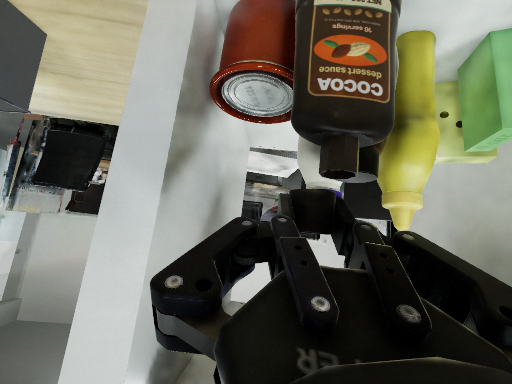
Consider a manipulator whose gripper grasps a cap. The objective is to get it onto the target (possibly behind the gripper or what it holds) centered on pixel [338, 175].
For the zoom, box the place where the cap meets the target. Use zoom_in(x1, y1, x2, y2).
zoom_in(240, 130, 380, 270)
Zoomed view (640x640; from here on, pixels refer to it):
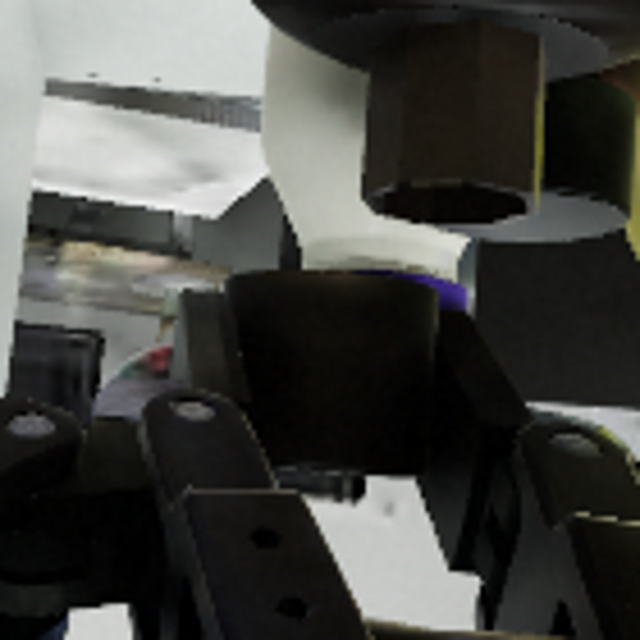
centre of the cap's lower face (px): (329, 284)
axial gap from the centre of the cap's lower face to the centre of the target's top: 13.1 mm
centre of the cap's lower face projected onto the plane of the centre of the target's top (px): (336, 197)
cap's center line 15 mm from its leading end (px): (322, 387)
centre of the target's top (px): (448, 205)
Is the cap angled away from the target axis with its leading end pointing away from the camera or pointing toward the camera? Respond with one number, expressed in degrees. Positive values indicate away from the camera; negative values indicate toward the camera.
-4
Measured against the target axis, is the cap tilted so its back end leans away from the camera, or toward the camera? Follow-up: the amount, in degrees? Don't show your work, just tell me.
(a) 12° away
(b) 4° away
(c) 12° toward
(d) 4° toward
b
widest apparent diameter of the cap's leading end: 214 px
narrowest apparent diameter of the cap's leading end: 27 px
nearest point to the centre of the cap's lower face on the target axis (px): (443, 294)
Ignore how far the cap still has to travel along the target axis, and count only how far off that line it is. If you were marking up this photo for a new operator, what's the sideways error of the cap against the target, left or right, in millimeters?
Left, 15.8 mm
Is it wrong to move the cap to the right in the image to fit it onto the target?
No
